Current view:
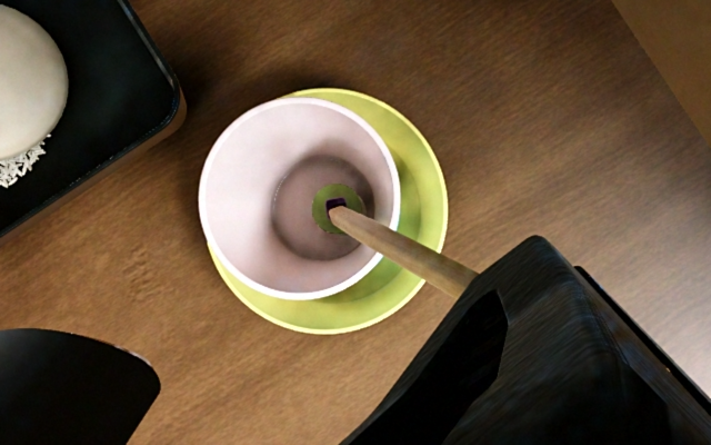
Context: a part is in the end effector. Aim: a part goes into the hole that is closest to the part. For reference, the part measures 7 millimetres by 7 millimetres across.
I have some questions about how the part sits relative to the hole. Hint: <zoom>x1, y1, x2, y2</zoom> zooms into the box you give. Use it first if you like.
<zoom>270, 140, 390, 260</zoom>
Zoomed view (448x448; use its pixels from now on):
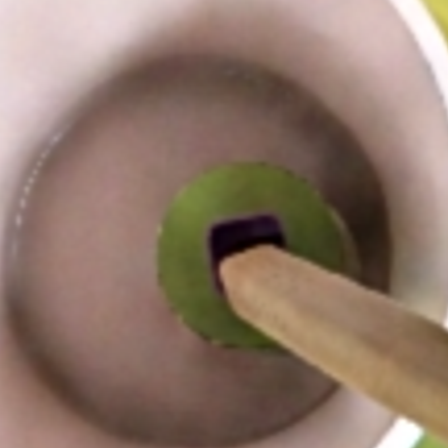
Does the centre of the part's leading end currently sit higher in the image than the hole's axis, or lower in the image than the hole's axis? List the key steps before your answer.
Leading end at [252, 279], hole at [248, 255]
Gap along the axis ≈ 5.3 mm
Pushed straight in, it lands at [257, 281]
Its miss has a component of 26.6 px toward the bottom of the picture
Scale that way ≈ 8.46 px/mm
Offset = 26.6 / 8.46 = 3.1 mm
Answer: lower
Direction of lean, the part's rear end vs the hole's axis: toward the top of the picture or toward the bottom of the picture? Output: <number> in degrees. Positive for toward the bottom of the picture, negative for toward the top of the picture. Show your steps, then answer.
Leading end at [252, 279]
50 mm back along its center line: [325, 318]
If it were straight, that would be at [201, 252]
The difference has a component of 65.9 px toward the bottom of the picture
At about 10.28 px/mm, that's 65.9 / 10.28 = 6.4 mm
Its rear end leans asin(6.4 / 50) = 7° that way, so its leading end points toward the top of the picture
Answer: 7
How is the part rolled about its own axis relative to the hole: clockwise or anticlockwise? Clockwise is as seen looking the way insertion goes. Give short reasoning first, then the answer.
Across its leading end, its midline runs from [224, 289] to [281, 269]
Matched to the hole, that would run from [223, 284] to [282, 274]
So it's rolled about 10° anticlockwise
Answer: anticlockwise
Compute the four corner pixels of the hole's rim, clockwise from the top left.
[206, 225], [278, 213], [290, 284], [218, 297]
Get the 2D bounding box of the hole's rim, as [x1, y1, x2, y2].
[206, 213, 290, 297]
